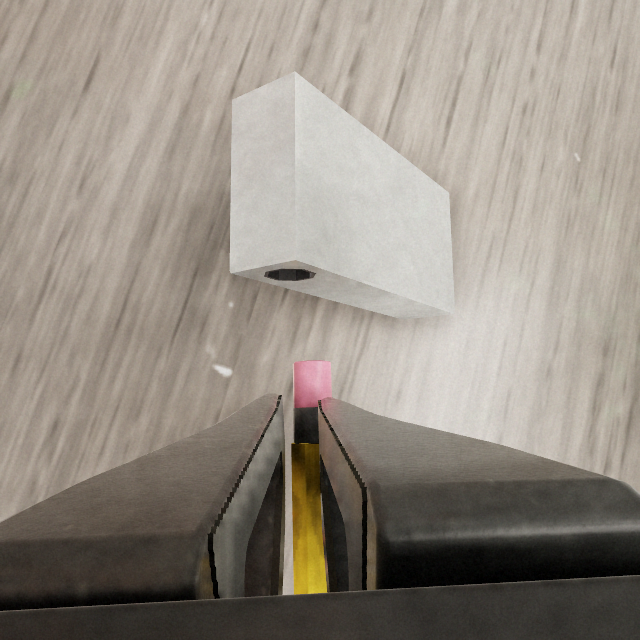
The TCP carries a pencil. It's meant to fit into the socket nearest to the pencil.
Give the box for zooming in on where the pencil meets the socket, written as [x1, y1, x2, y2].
[180, 180, 510, 510]
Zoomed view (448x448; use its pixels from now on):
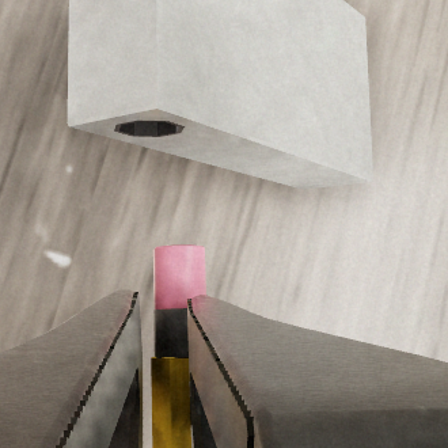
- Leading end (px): (178, 246)
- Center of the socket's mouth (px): (149, 129)
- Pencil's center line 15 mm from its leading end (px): (181, 348)
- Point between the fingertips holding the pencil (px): (180, 343)
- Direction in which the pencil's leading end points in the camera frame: [-0.03, -0.98, 0.17]
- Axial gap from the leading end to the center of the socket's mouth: 16.3 mm
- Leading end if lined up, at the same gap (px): (149, 242)
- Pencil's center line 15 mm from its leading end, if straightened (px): (179, 348)
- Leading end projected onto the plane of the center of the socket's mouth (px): (177, 141)

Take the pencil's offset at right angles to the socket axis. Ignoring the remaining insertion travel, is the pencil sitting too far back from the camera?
Yes.

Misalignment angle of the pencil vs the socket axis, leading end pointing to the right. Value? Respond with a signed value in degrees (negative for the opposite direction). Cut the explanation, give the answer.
-1
